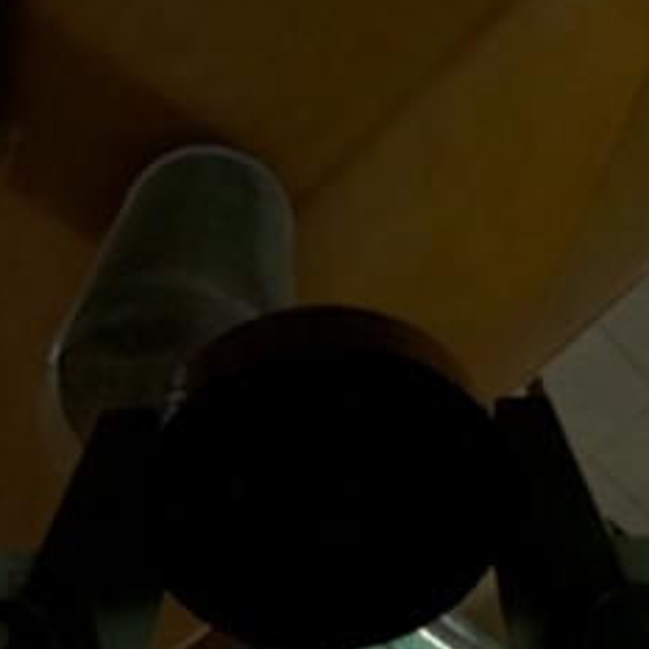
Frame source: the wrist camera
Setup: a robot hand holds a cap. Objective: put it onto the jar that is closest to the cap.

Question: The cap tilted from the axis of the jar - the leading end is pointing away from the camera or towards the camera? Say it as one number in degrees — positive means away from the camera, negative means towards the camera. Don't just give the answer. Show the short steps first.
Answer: If it were straight, the cap would be seen about 36° from end-on
It's seen about 32° from end-on
Its back end leans 36 - 32 = 4° towards the camera, so its leading end points away from the camera
Answer: 4

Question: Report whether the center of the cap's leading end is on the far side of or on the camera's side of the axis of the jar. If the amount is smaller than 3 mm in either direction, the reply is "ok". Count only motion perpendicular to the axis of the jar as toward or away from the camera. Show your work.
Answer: Leading end at (321, 464), jar at (167, 401)
Gap along the axis ≈ 29.1 mm
Pushed straight on, it lands at (315, 354)
Its miss has a component of 61.8 px towards the camera
Scale that way ≈ 5.35 px/mm
Offset = 61.8 / 5.35 = 11.6 mm
Answer: Camera's side

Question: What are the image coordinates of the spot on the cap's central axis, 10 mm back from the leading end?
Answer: (326, 508)

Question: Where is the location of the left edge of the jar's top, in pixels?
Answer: (57, 388)

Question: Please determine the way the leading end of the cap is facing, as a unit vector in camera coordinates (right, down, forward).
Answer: [-0.04, -0.31, 0.95]

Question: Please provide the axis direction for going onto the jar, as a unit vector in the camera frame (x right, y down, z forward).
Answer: [-0.01, -0.38, 0.92]

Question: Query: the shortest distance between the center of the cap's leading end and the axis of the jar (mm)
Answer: 25.6
